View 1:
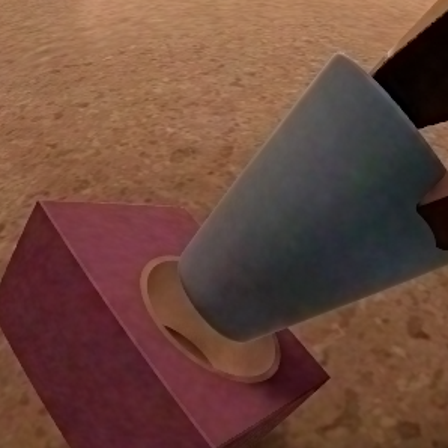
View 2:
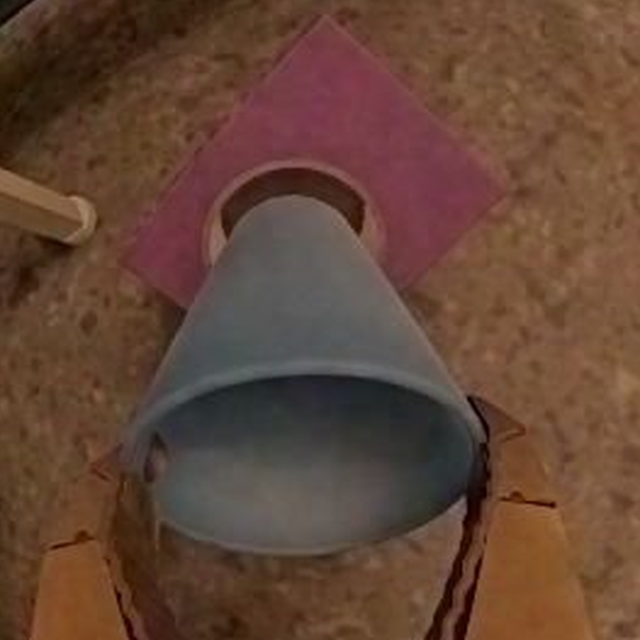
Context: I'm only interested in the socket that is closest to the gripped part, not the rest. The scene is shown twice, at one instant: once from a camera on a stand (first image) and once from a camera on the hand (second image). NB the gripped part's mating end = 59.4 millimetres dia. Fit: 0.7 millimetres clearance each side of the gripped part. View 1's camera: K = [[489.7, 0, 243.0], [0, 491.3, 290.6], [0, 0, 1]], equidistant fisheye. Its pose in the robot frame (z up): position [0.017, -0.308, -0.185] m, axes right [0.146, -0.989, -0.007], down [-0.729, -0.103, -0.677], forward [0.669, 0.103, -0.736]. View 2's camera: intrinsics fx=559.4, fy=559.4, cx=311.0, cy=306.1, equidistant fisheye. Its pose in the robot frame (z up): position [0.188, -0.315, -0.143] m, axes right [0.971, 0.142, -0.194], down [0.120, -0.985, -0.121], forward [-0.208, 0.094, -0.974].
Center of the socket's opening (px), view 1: [214, 314]
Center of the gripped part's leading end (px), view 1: [214, 298]
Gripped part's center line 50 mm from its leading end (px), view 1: [317, 220]
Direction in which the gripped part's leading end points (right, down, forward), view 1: [-0.75, 0.56, 0.35]
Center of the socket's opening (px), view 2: [294, 249]
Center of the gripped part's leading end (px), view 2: [292, 245]
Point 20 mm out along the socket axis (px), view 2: [295, 273]
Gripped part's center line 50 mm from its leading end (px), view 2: [296, 351]
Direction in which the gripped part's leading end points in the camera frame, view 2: [-0.05, -0.67, 0.74]
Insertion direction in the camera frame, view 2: [-0.05, -0.48, 0.88]
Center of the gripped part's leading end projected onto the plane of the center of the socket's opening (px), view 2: [291, 238]
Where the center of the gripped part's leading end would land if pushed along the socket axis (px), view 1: [204, 310]

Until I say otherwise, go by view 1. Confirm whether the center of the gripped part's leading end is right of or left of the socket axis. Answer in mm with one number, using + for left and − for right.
+4

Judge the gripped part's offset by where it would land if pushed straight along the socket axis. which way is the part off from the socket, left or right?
left

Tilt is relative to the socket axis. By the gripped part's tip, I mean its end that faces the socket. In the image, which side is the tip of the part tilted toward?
Left

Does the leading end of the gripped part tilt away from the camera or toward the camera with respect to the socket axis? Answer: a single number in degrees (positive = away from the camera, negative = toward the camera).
-5

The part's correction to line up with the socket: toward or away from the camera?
Away

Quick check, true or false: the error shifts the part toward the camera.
True

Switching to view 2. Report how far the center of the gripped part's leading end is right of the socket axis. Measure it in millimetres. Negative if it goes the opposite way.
-1

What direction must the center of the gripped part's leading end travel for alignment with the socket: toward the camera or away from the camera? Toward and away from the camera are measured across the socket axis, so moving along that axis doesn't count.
Away
